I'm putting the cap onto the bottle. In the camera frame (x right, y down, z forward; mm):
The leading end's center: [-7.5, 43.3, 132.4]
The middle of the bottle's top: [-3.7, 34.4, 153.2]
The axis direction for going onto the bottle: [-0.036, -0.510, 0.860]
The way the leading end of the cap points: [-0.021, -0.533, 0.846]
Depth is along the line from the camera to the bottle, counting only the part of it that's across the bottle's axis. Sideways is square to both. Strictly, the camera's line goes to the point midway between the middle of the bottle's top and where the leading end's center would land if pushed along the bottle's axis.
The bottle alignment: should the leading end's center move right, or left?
right
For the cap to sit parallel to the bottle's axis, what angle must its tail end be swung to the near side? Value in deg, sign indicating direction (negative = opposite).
1.6
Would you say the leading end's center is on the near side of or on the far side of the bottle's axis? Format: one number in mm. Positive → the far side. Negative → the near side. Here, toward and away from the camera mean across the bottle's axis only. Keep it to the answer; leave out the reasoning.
-3
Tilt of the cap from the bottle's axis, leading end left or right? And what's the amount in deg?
0.8° right
